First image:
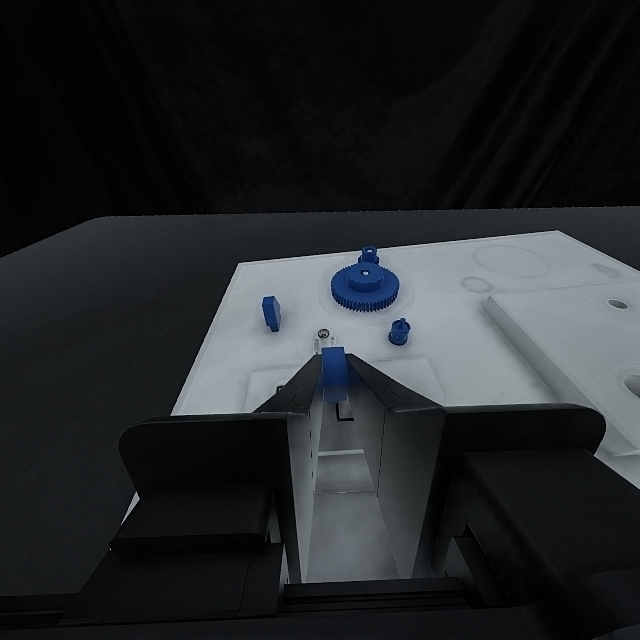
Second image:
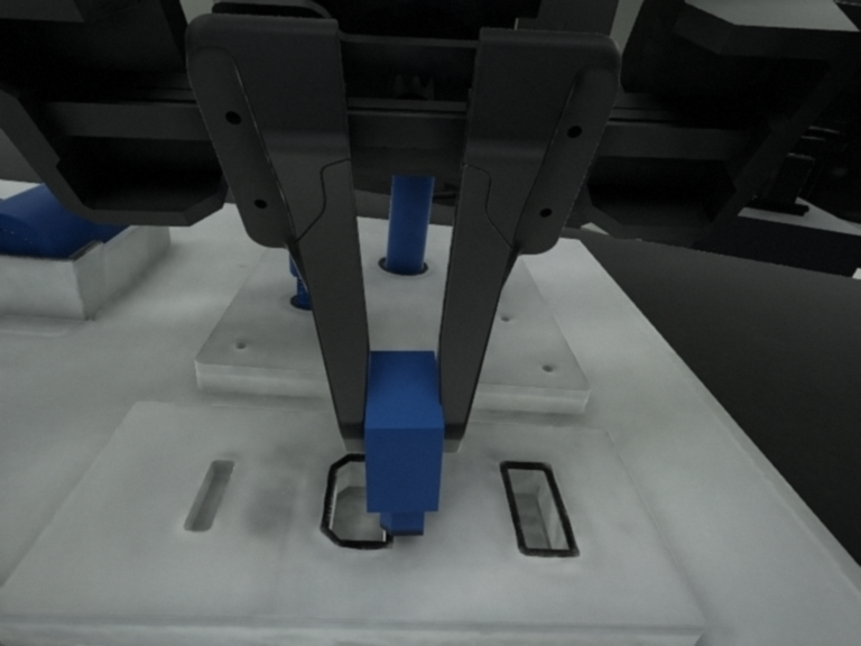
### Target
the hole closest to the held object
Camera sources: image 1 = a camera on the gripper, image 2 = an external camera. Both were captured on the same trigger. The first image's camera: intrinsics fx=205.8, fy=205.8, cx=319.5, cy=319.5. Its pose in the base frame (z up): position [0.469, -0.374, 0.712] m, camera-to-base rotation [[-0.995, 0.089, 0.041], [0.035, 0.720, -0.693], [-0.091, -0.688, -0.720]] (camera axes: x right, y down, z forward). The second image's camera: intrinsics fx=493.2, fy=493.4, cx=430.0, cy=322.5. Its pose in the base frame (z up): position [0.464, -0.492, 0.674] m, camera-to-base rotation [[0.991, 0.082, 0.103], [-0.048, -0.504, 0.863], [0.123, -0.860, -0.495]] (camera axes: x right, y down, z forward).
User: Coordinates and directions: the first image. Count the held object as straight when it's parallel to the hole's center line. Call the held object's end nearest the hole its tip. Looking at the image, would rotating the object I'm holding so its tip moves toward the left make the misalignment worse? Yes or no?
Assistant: Yes
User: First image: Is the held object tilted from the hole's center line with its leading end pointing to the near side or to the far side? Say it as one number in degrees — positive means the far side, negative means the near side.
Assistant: 1
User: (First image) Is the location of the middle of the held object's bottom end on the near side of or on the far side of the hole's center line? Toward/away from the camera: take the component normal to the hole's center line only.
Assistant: far side
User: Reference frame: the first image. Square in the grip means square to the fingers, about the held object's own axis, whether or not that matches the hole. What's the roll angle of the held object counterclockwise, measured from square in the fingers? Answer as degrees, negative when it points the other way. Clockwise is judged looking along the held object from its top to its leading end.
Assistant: 1
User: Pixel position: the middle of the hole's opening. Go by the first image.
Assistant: [347, 399]
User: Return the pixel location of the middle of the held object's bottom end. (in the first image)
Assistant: [332, 389]
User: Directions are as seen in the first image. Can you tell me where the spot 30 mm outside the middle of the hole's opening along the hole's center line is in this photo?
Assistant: [347, 373]
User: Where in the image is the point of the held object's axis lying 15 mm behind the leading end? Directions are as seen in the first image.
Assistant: [333, 376]
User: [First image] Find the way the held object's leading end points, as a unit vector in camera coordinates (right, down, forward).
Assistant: [0.01, 0.68, 0.73]
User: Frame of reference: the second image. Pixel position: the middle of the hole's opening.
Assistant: [360, 496]
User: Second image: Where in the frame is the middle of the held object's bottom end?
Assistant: [401, 498]
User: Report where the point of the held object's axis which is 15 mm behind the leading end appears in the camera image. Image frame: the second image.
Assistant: [402, 439]
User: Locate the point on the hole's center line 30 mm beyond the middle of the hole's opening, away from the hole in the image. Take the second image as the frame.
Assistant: [369, 377]
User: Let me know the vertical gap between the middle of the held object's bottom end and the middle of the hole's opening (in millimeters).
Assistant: 5.4 mm
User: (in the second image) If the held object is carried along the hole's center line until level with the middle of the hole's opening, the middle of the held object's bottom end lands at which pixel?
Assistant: [398, 517]
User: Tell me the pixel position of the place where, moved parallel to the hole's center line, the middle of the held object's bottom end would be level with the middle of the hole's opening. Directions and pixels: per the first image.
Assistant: [333, 393]
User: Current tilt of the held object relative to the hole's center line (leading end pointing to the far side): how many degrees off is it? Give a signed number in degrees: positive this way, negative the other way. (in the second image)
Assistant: -1
